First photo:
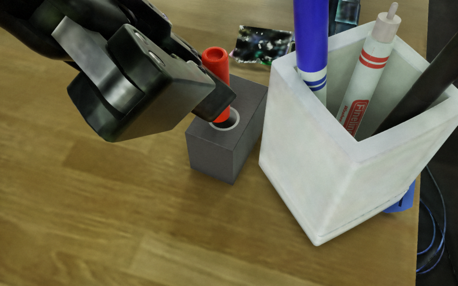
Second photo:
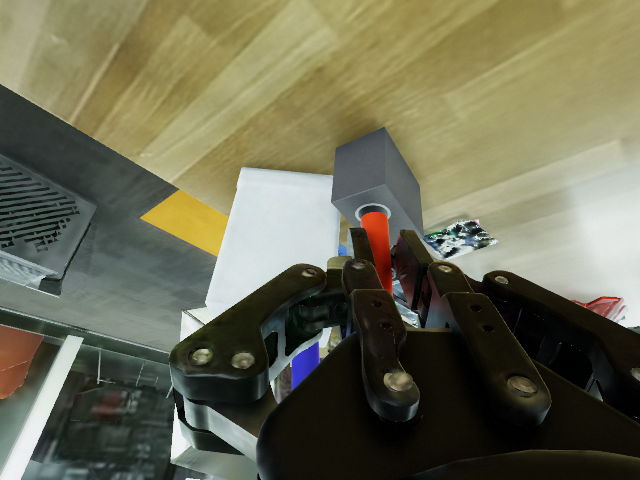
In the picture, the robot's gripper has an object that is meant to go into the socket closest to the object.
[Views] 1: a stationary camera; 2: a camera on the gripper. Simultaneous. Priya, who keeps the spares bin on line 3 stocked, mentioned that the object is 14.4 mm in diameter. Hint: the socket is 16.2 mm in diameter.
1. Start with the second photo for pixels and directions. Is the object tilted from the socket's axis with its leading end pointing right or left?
Left
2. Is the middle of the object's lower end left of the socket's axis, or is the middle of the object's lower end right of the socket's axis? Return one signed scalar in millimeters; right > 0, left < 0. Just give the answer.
1
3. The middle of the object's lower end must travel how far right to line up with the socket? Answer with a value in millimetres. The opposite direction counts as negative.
-1
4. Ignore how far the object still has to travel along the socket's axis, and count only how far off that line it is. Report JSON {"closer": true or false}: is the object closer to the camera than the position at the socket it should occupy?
{"closer": true}
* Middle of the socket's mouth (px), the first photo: (223, 117)
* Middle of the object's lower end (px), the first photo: (217, 113)
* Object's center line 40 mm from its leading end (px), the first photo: (215, 61)
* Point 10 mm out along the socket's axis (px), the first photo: (223, 107)
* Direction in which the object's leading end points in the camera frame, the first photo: [0.01, 0.61, 0.79]
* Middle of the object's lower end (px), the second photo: (374, 219)
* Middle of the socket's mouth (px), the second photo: (372, 214)
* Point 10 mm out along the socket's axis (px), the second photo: (372, 229)
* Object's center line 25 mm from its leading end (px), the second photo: (376, 261)
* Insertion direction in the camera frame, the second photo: [0.09, -0.85, 0.53]
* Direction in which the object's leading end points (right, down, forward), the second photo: [0.04, -0.86, 0.51]
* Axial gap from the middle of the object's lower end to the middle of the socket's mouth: 6 mm
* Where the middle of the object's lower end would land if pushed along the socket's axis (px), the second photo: (374, 210)
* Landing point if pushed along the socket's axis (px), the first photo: (218, 120)
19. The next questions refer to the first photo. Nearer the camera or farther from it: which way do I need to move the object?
Farther from it.
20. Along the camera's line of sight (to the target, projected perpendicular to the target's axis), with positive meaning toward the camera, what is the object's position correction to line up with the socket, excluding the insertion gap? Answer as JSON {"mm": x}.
{"mm": -2}
